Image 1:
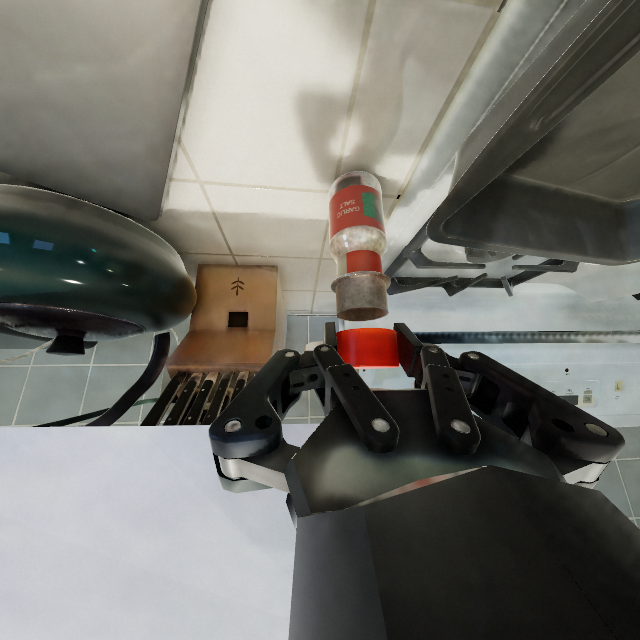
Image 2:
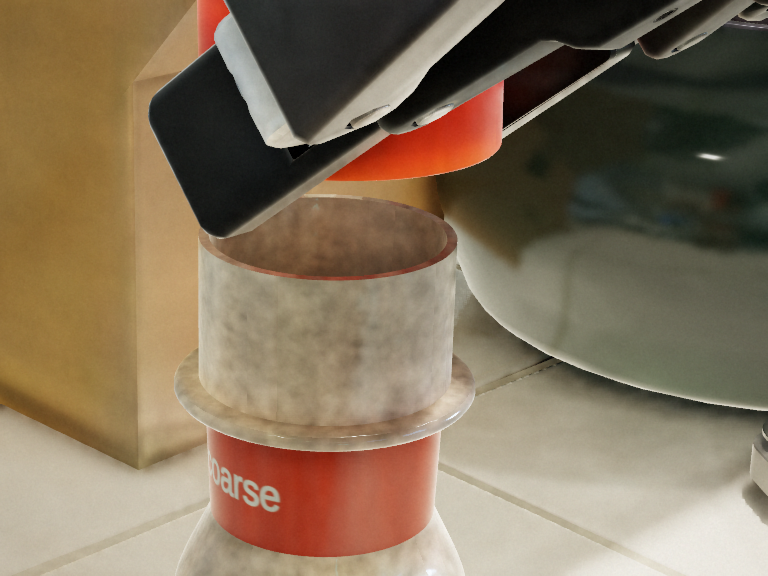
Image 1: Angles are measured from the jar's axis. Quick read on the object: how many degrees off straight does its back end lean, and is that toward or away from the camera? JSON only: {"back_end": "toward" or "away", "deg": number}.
{"back_end": "away", "deg": 1.9}
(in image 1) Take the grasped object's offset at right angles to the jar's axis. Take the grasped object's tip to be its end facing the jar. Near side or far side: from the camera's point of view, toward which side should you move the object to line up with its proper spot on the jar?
Far side
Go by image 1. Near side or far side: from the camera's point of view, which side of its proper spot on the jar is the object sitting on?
Near side
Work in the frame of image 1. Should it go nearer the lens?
No
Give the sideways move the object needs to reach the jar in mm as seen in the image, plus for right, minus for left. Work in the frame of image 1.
-0.8 mm
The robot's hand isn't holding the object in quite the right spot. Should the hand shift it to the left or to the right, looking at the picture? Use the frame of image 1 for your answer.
It should shift it to the left.
